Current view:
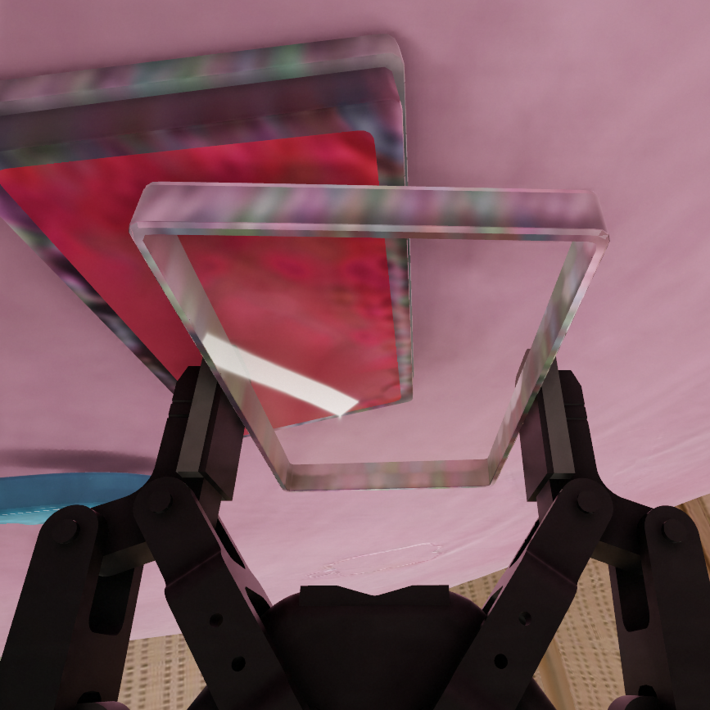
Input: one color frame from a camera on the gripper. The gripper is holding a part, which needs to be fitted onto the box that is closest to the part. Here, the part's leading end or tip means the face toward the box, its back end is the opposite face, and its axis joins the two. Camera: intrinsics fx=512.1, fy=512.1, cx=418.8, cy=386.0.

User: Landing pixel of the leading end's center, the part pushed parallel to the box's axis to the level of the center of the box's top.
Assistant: (377, 336)
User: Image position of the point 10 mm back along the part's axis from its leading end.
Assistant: (384, 411)
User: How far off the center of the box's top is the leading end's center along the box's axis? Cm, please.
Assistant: 1.47 cm
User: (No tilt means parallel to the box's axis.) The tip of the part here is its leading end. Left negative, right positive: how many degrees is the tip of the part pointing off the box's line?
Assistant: 10.6°
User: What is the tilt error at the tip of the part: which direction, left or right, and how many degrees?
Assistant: Right, 10.6°
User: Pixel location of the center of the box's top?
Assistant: (276, 333)
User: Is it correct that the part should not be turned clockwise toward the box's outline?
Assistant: Yes
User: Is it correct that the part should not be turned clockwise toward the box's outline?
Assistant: Yes
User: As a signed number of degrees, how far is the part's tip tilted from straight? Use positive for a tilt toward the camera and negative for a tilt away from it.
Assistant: -1.9°
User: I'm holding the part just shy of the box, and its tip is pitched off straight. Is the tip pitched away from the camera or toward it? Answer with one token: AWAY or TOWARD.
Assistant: AWAY
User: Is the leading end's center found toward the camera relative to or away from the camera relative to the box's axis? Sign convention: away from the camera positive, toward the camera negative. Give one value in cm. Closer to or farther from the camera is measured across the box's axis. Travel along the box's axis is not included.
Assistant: 0.70
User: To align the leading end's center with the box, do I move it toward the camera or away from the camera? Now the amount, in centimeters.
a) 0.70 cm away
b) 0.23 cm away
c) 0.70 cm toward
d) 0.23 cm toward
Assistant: c
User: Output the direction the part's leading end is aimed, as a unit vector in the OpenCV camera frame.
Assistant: [-0.01, -0.86, 0.51]
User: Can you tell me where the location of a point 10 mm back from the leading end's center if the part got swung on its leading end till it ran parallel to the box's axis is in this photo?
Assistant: (390, 411)
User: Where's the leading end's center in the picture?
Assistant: (385, 380)
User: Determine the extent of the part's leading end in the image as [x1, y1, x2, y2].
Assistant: [137, 180, 604, 466]
